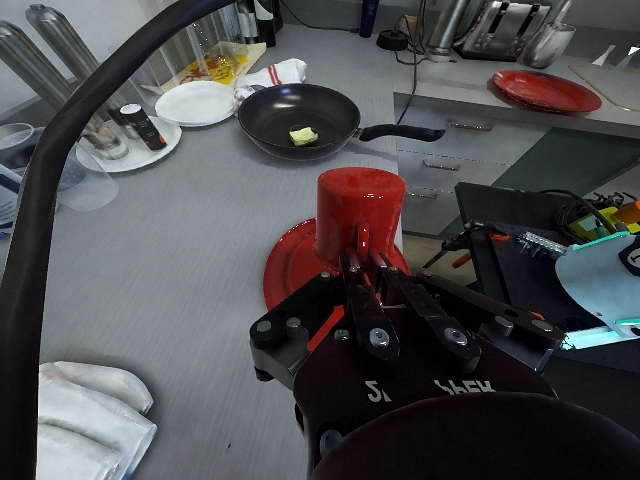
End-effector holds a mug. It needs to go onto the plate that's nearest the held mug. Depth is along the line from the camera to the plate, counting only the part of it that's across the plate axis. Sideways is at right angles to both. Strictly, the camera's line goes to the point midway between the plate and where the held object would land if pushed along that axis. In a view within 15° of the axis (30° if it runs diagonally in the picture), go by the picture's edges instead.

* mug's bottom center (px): (352,248)
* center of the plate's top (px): (339,270)
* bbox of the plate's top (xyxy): [296, 234, 382, 316]
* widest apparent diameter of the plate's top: 87 px
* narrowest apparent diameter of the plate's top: 80 px
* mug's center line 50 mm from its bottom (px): (357,208)
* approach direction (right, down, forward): [-0.04, 0.50, 0.86]
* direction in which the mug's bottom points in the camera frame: [0.00, 0.82, 0.57]

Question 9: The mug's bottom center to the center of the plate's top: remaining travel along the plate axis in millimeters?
Hard to tell from this far: about 79 to 112 mm. A closer look would settle it.
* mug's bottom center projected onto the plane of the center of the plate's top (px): (340,278)

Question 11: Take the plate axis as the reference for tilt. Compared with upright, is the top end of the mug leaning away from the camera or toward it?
away

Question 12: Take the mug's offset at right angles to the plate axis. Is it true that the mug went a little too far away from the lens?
No

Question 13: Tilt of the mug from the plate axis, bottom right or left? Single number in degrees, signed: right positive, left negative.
12

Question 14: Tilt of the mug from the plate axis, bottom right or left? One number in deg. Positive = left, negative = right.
-12
